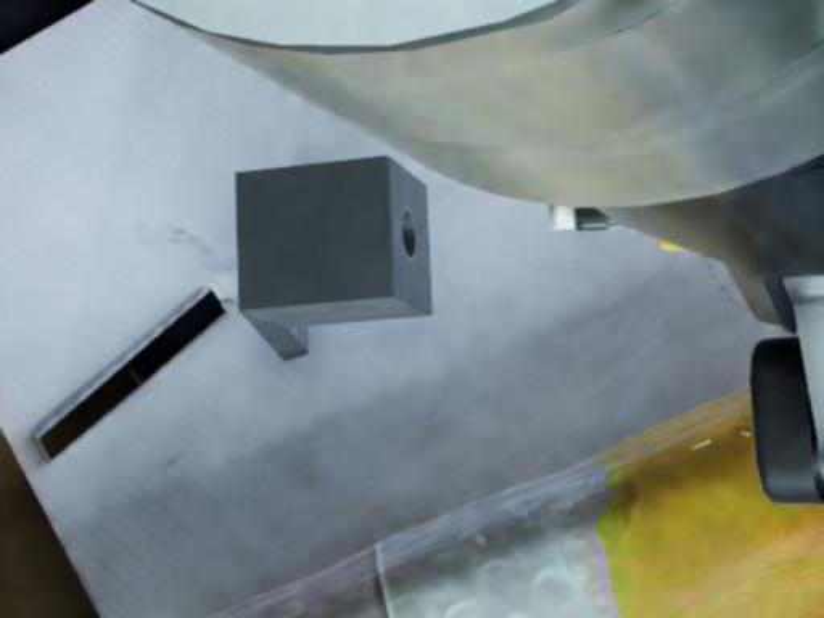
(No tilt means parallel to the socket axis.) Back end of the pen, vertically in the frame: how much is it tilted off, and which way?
4°, down
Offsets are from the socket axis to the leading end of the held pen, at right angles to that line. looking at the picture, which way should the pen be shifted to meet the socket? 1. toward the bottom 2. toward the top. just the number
1
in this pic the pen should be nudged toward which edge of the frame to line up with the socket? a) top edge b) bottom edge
b
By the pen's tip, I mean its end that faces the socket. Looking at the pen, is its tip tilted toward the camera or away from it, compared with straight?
toward
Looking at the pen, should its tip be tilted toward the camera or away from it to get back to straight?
away
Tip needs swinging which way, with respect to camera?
Away from the camera.
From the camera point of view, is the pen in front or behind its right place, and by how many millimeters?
In front, 4.9 mm
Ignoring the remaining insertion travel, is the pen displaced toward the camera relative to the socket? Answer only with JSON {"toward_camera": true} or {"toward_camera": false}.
{"toward_camera": true}
